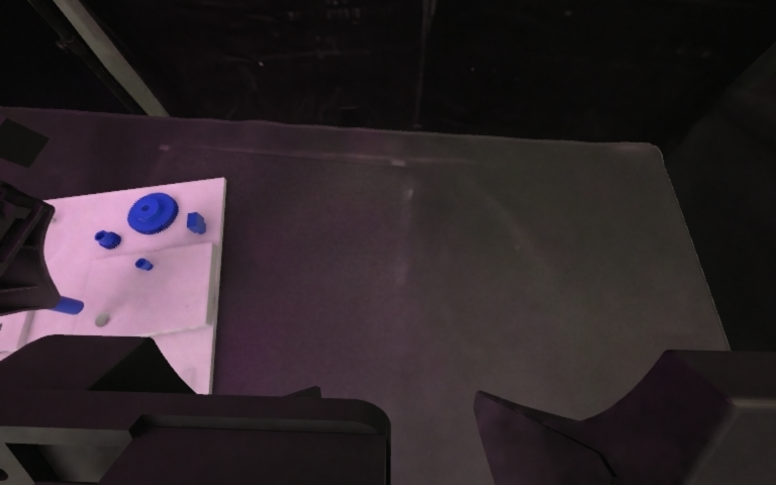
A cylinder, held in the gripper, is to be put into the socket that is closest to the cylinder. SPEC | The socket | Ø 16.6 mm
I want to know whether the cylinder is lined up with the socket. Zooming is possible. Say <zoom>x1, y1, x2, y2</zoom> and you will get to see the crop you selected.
<zoom>30, 230, 140, 340</zoom>
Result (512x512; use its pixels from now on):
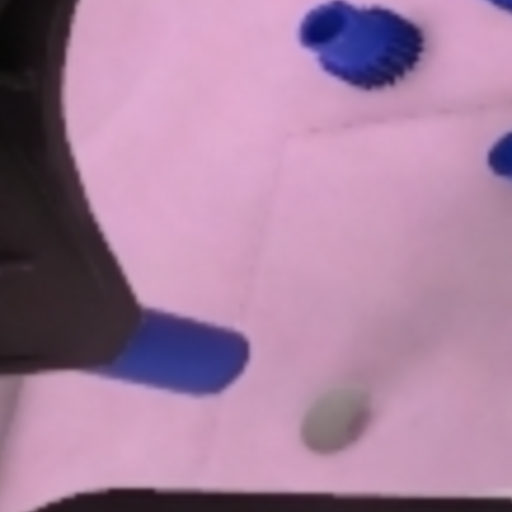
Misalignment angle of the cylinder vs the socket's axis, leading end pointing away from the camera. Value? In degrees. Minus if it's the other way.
+3
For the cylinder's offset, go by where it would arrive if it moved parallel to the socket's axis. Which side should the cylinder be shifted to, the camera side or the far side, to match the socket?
The camera side, 8.6 mm.
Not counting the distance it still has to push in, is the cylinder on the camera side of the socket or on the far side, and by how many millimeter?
On the far side, 8.6 mm.
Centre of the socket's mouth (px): (336, 418)
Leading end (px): (214, 362)
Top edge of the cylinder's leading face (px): (234, 329)
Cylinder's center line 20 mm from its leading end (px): (135, 344)
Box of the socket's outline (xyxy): [300, 383, 372, 452]
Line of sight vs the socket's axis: 43°
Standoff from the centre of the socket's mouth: 28.7 mm
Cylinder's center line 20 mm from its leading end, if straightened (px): (130, 343)
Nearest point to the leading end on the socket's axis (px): (231, 395)
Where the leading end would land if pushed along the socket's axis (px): (319, 387)
